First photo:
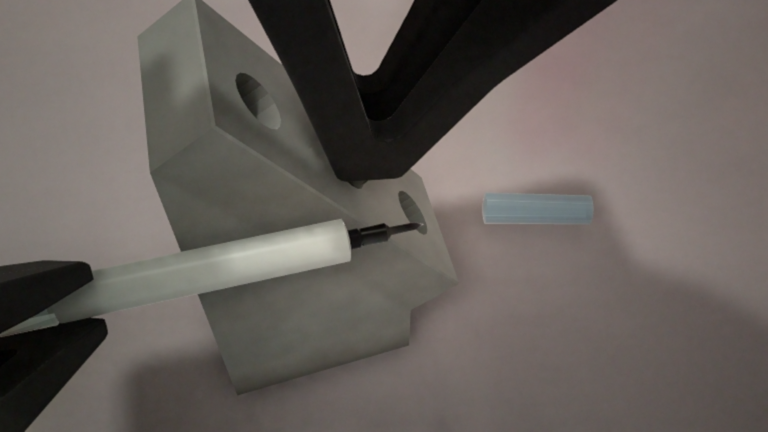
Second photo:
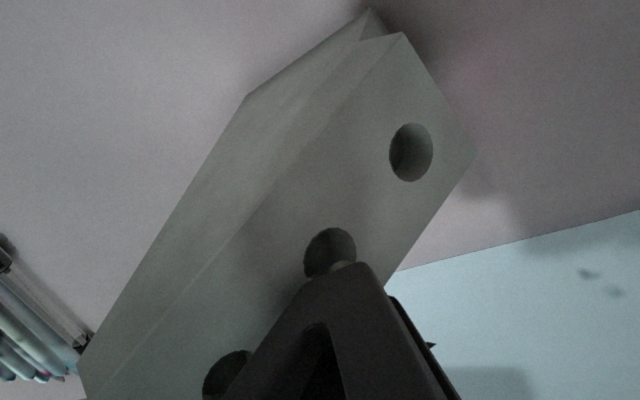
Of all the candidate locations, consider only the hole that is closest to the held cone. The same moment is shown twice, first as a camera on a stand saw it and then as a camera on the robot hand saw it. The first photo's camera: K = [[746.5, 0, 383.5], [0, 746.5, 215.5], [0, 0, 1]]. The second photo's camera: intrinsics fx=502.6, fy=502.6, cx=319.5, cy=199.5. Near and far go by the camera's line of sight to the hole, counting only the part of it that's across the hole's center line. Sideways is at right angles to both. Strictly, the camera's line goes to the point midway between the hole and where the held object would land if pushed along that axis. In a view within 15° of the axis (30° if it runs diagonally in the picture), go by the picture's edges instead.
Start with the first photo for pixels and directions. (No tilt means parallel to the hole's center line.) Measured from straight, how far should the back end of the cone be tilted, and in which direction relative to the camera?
8°, away from the camera
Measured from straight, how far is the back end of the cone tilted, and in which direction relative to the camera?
8°, toward the camera
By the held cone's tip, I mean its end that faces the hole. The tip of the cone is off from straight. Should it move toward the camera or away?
toward
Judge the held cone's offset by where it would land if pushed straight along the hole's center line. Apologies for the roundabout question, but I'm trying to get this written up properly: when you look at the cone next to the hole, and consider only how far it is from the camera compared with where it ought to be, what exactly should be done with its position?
Move it farther from the camera
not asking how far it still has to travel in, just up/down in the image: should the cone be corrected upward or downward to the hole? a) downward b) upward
b
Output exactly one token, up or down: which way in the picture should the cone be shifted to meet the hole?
up
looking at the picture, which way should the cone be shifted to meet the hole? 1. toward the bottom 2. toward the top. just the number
2
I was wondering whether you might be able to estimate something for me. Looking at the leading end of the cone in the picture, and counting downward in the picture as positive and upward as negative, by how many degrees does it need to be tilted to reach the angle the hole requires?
-7°
